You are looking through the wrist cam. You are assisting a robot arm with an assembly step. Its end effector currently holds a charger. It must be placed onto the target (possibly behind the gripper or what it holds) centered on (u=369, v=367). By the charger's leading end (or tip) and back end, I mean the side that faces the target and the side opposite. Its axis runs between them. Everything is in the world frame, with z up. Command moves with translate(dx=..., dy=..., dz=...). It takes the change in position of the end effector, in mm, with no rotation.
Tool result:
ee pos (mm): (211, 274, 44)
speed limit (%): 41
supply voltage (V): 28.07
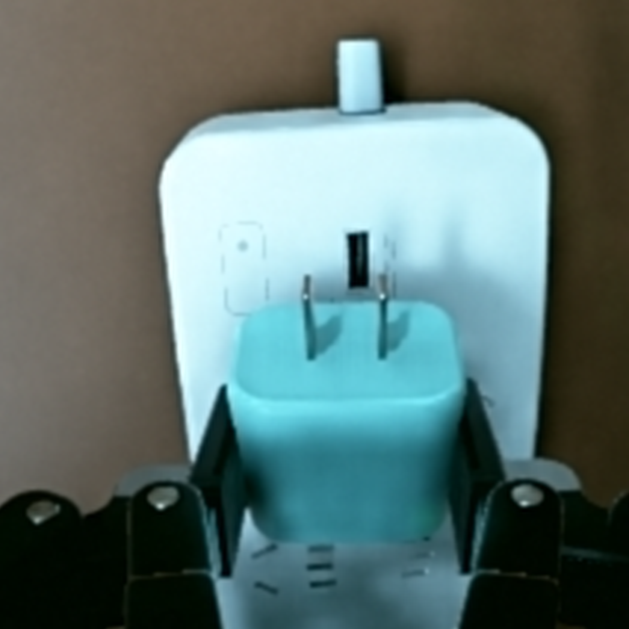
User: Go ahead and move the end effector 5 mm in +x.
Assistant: translate(dx=5, dy=0, dz=0)
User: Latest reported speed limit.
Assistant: 41%
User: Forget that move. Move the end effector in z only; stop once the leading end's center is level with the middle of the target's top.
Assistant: translate(dx=0, dy=0, dz=-12)
